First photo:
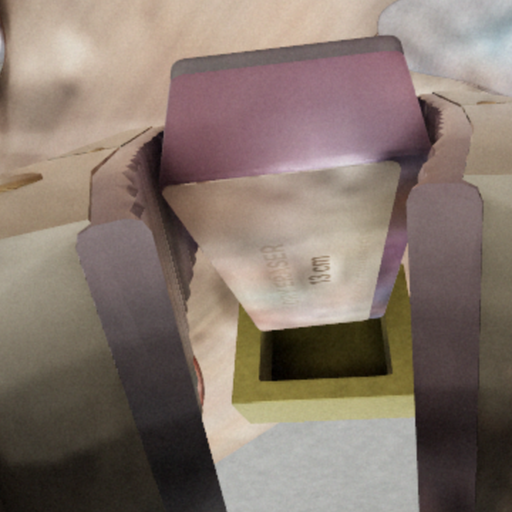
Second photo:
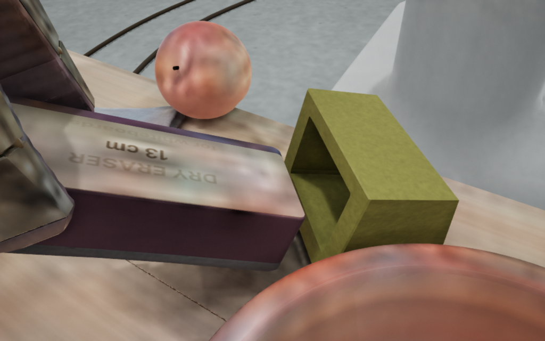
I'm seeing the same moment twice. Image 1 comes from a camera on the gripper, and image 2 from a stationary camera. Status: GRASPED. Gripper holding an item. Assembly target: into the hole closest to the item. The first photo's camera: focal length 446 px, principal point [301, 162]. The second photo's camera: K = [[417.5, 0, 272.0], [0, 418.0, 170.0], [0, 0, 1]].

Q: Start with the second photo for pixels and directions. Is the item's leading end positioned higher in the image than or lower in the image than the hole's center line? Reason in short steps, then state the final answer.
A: Leading end at [279, 206], hole at [315, 181]
Gap along the axis ≈ 14.4 mm
Pushed straight in, it lands at [306, 206]
Its miss has a component of 25.3 px down in the image
Scale that way ≈ 2.05 px/mm
Offset = 25.3 / 2.05 = 12.3 mm
So: lower
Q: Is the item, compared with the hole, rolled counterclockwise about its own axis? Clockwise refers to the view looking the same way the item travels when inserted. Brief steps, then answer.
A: Across its leading end, its midline runs from [267, 231] to [292, 179]
Matched to the hole, that would run from [266, 229] to [293, 180]
So it's rolled about 3° counterclockwise
So: yes
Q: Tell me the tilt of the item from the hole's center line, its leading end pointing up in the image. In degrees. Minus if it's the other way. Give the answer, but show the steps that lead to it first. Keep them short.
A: Leading end at [279, 206]
50 mm back along its center line: [177, 192]
If it were straight, that would be at [174, 206]
The difference has a component of 14.0 px up in the image
At about 2.25 px/mm, that's 14.0 / 2.25 = 6.2 mm
Its tail end leans asin(6.2 / 50) = 7° that way, so its leading end points down in the image
So: -7
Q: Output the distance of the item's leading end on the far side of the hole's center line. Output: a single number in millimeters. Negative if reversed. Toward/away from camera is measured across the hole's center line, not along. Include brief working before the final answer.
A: The second photo: leading end at [279, 206], hole at [315, 181]
The first photo: leading end at [317, 285], hole at [323, 333]
Let g be the gap along the axis, d the offset away from the second photo's camera, and s the offset downward in the second photo
s ≈ 12.3 mm
In the second photo it looks 17.3 mm out along the axis: 0.91 g + 0.42 d - 0.01 s = 17.3
In the first photo it looks 1.8 mm across the axis (right is positive): 0.83 d - 0.56 s = 1.8
Solving: g = 14.3 mm, d = 10.5 mm
So: 10.5
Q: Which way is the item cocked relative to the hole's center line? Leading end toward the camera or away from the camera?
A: away
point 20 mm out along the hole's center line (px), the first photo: [319, 316]
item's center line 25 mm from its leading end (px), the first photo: [314, 267]
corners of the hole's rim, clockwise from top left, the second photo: [309, 114], [351, 194], [322, 254], [290, 172]
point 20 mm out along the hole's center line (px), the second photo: [276, 180]
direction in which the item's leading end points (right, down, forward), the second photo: [0.91, 0.16, 0.38]
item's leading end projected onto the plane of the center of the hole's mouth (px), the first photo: [319, 298]
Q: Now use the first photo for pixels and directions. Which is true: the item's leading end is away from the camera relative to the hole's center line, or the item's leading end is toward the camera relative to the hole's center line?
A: away
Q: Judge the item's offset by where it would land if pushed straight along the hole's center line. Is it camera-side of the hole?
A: No.
